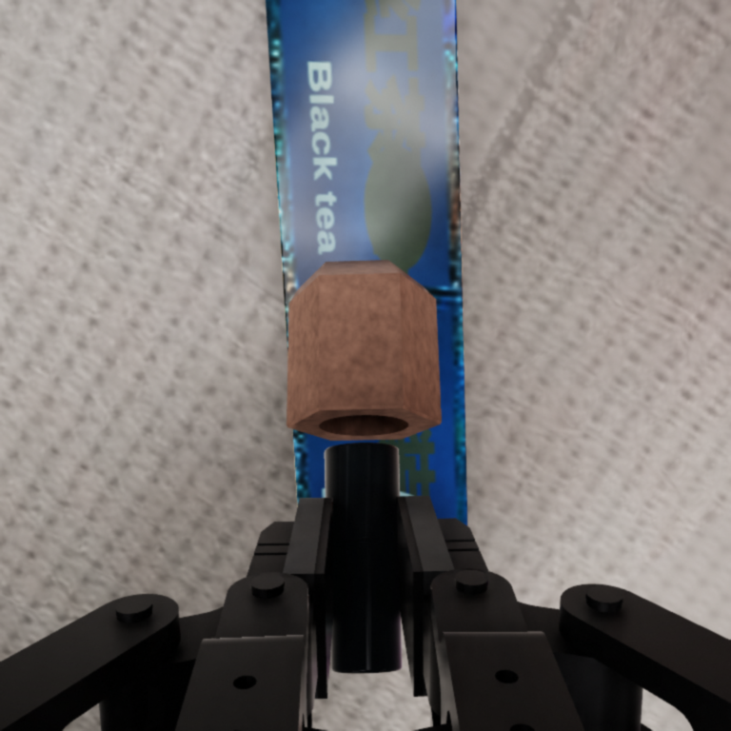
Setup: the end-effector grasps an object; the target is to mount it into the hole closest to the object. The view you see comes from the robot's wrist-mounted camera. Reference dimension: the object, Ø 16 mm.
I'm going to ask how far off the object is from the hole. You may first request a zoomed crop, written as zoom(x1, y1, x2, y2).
zoom(90, 281, 540, 731)
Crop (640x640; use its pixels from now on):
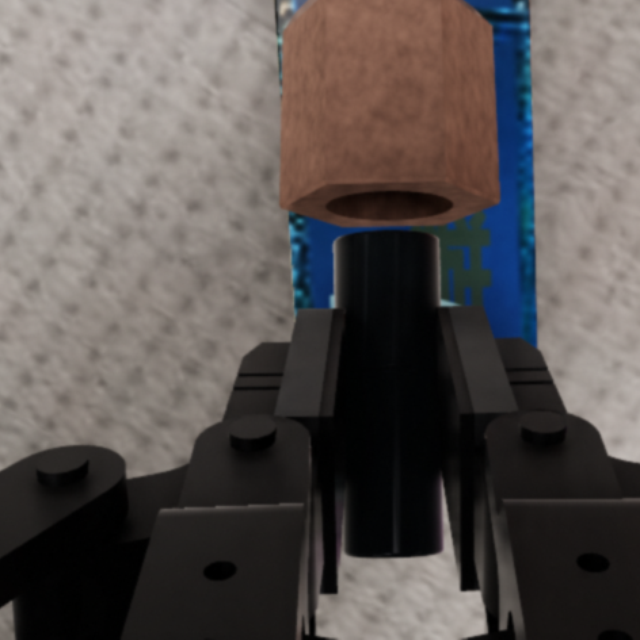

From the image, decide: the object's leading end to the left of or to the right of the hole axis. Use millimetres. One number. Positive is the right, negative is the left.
-0.6

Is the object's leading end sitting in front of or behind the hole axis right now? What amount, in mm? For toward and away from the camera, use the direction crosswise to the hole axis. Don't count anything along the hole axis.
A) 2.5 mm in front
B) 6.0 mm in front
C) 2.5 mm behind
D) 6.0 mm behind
A

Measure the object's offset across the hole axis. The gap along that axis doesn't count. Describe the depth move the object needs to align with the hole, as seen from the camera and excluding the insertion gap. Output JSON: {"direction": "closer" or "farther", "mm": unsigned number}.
{"direction": "farther", "mm": 2.5}

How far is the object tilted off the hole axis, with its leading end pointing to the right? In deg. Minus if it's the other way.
-1
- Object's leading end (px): [386, 239]
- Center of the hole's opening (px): [389, 206]
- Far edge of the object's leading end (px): [386, 249]
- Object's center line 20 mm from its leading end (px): [389, 375]
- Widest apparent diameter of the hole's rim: 128 px
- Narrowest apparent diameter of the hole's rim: 29 px
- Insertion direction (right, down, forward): [-0.01, -0.95, 0.31]
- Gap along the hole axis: 5.8 mm
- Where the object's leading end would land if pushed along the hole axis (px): [385, 202]
